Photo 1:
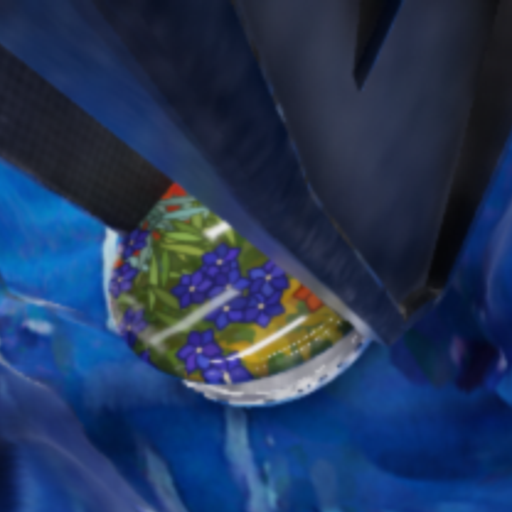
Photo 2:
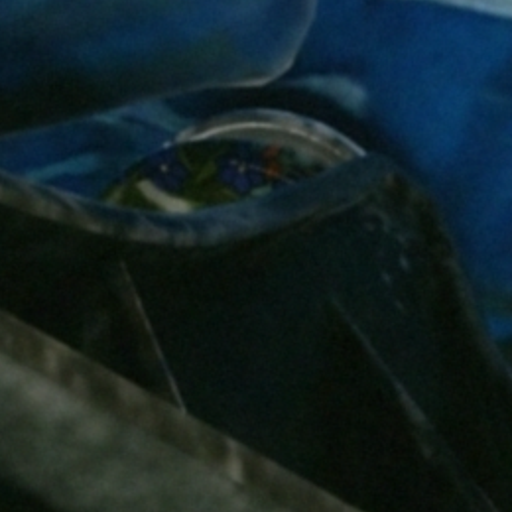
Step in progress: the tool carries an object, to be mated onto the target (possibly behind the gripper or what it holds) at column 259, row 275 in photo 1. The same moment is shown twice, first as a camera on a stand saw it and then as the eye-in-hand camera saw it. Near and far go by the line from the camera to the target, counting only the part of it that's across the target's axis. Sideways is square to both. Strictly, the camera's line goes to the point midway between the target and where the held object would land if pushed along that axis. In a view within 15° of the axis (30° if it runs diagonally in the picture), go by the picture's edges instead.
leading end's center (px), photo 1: [245, 257]
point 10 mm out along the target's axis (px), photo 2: [232, 295]
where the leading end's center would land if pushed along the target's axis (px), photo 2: [260, 273]
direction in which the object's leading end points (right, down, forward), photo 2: [0.29, -0.51, 0.81]

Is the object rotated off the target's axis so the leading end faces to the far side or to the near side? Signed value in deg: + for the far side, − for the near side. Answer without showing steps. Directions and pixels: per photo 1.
-5

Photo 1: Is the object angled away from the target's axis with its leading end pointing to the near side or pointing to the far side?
near side

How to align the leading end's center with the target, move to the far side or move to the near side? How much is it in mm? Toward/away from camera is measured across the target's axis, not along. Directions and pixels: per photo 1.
far side, 1 mm

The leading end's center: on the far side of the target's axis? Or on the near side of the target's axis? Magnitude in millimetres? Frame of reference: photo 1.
near side, 1 mm
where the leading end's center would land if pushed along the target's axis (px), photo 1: [263, 275]
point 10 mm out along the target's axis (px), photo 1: [231, 245]
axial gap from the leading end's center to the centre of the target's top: 6 mm

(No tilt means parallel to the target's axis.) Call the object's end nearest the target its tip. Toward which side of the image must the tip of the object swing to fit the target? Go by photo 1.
Right

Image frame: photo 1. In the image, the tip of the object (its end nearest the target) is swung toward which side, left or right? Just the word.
left
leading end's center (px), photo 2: [240, 290]

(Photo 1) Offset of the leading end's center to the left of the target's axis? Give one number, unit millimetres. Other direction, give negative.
0
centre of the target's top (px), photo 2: [263, 270]
